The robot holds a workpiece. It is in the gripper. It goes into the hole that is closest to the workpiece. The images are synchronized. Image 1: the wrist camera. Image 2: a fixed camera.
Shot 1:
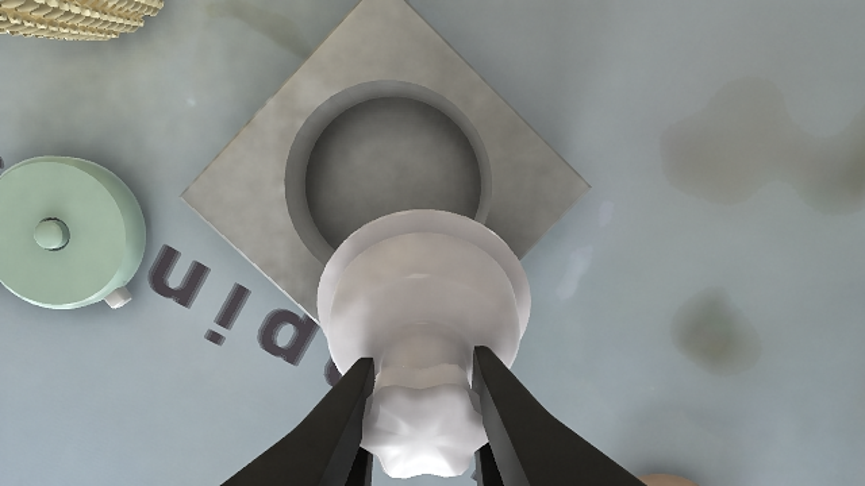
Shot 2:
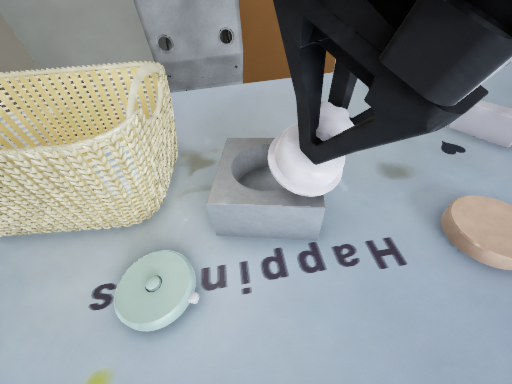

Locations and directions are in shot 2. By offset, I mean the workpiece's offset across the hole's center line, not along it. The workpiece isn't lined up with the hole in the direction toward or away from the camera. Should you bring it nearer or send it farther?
Farther
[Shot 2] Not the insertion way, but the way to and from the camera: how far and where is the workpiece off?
14.3 mm too close to the camera
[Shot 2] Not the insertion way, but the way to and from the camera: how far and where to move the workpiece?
14.3 mm farther from the camera
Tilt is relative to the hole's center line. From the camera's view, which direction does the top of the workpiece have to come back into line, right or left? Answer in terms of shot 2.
Left
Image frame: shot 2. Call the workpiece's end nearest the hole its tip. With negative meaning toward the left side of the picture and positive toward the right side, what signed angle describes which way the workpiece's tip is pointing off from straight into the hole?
-14°
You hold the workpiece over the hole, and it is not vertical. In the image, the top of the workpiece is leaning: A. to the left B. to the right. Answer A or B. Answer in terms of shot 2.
B
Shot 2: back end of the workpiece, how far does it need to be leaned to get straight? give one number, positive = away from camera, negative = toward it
+16°
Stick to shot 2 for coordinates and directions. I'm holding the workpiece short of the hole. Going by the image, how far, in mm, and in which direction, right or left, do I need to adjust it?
27.5 mm, left
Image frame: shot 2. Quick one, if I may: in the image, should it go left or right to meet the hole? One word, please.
left
